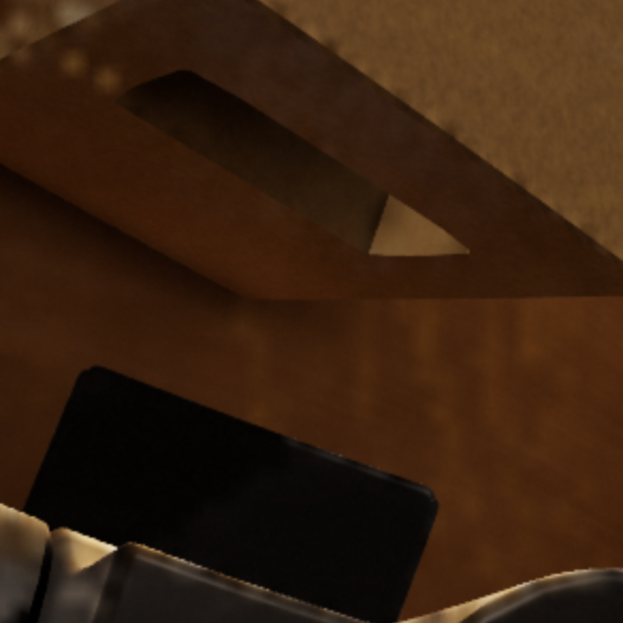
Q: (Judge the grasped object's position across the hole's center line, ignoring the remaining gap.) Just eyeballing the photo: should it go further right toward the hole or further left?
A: It should go further left.

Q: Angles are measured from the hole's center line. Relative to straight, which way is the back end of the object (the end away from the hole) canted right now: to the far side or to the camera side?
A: Far side

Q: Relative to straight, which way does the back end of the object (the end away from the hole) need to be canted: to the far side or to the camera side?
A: Camera side
